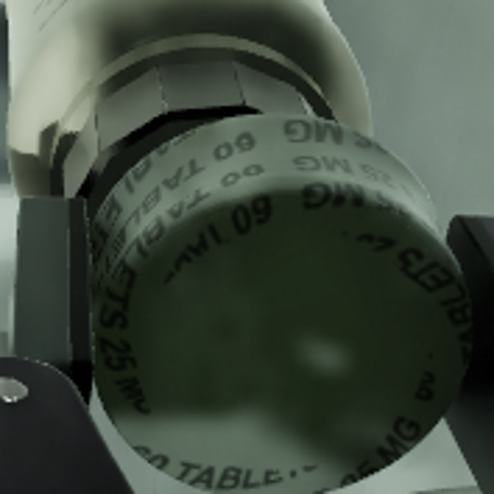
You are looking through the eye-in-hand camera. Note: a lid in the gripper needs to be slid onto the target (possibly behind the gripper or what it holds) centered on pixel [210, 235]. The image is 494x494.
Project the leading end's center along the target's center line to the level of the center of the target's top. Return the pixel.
(247, 227)

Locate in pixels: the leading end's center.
(261, 275)

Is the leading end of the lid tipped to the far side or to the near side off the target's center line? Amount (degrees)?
0°

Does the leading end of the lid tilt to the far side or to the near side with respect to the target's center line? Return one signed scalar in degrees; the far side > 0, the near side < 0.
0

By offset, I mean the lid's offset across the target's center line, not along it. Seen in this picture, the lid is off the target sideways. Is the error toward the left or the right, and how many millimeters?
Toward the right, 4 mm

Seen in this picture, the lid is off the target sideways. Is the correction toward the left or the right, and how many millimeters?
Toward the left, 4 mm

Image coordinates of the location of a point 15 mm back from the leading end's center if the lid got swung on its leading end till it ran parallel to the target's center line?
(283, 354)
